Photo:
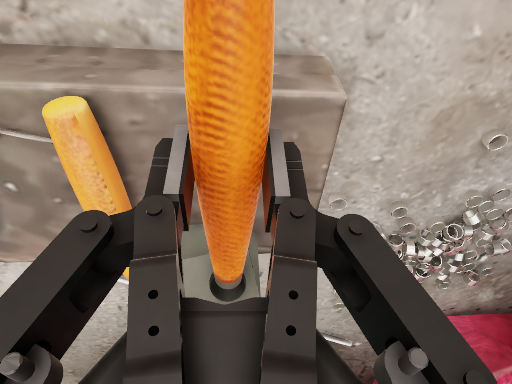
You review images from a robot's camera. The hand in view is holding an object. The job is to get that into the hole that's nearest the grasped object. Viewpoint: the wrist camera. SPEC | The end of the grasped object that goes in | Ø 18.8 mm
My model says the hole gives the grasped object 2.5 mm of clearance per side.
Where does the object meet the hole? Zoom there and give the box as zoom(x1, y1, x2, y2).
zoom(160, 200, 280, 320)
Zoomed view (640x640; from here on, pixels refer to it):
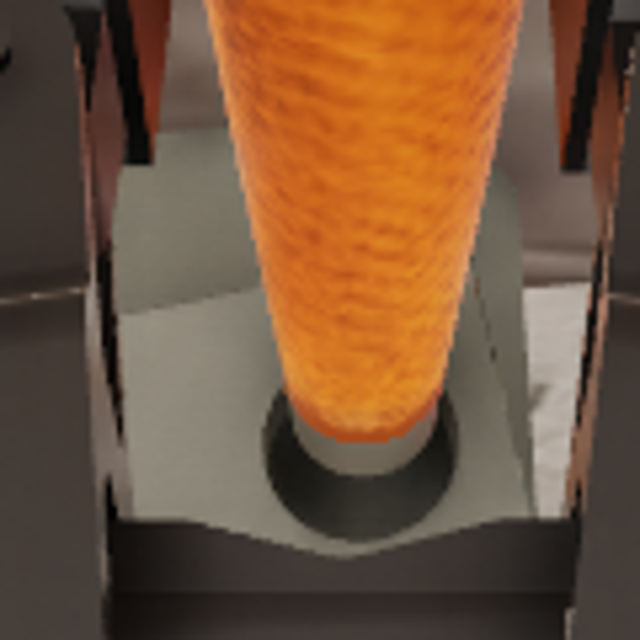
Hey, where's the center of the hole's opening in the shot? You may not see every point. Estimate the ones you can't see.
(361, 441)
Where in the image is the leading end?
(363, 413)
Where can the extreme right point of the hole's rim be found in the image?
(459, 442)
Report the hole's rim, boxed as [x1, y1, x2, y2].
[262, 344, 459, 542]
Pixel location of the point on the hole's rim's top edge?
(364, 344)
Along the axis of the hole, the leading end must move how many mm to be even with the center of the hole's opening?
Can't tell exactly from nearly end-on: about 0 to 8 mm. A side view would settle it.
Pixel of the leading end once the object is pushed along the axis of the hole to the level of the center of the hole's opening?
(363, 419)
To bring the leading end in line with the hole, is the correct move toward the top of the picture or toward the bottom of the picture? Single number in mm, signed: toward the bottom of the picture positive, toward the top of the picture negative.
2.6
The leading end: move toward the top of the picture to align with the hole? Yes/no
No
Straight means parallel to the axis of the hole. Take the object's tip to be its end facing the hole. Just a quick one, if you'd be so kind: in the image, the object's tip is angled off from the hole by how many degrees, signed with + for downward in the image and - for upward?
+12°
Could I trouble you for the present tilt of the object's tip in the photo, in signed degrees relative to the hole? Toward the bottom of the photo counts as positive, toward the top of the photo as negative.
+12°
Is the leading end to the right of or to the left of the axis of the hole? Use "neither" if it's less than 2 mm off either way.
neither
